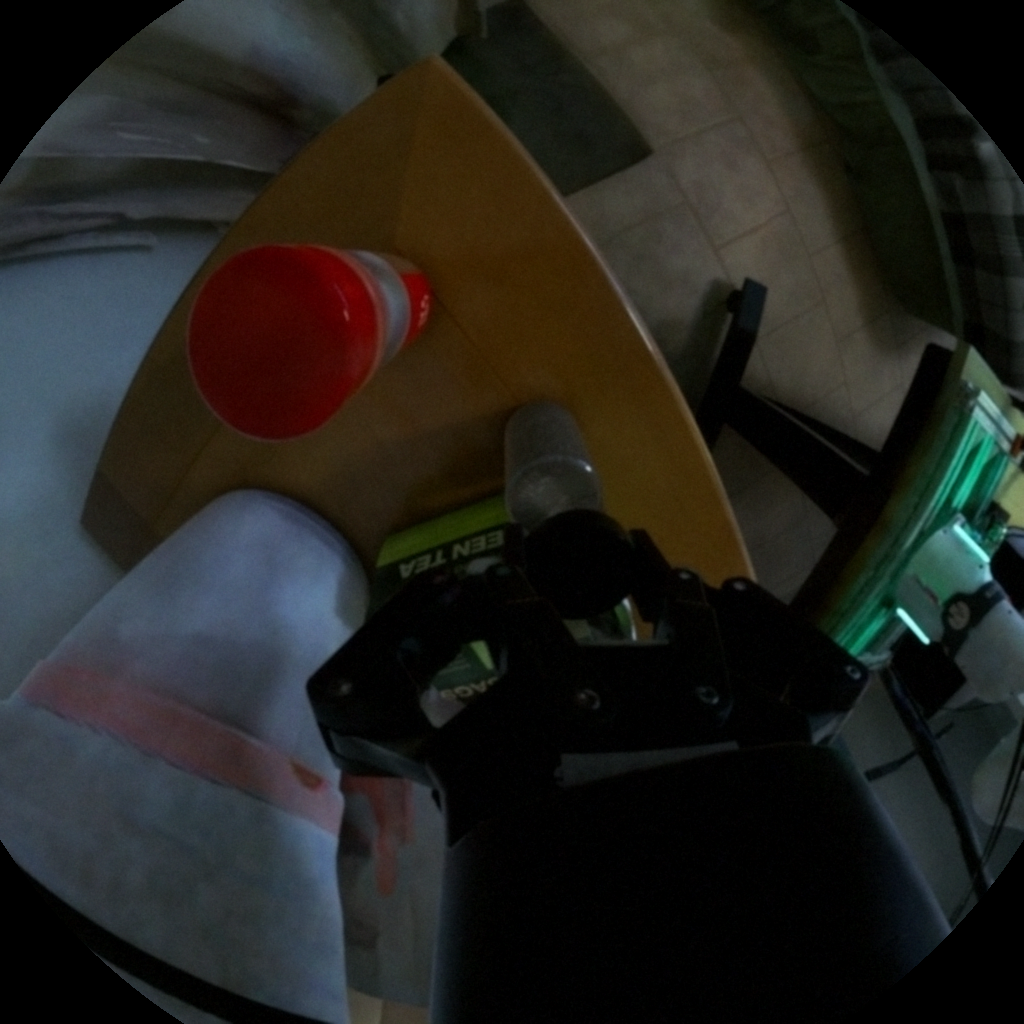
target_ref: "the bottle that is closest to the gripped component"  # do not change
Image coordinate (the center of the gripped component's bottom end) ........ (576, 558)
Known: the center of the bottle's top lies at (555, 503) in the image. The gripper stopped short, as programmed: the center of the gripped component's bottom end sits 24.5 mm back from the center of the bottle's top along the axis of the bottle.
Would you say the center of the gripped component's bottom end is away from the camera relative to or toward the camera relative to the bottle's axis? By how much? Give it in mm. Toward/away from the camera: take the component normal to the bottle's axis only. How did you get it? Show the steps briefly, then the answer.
Leading end at (576, 558), bottle at (555, 503)
Gap along the axis ≈ 24.5 mm
Pushed straight on, it lands at (568, 523)
Its miss has a component of 22.3 px away from the camera
Scale that way ≈ 1.91 px/mm
Offset = 22.3 / 1.91 = 11.7 mm
Answer: away, 11.7 mm
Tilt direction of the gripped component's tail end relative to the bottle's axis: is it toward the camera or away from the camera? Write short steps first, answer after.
If it were straight, the gripped component would be seen about 40° from end-on
It's seen about 37° from end-on
Its tail end leans 40 - 37 = 3° toward the camera, so its leading end points away from the camera
Answer: toward
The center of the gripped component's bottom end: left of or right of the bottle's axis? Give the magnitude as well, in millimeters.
right, 3.7 mm
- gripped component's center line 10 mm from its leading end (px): (579, 574)
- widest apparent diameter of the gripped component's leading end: 114 px
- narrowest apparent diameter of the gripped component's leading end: 92 px
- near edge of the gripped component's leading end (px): (566, 510)
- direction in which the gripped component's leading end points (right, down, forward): [0.01, -0.49, 0.87]
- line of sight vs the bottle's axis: 32°
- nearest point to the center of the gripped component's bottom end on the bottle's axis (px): (562, 537)
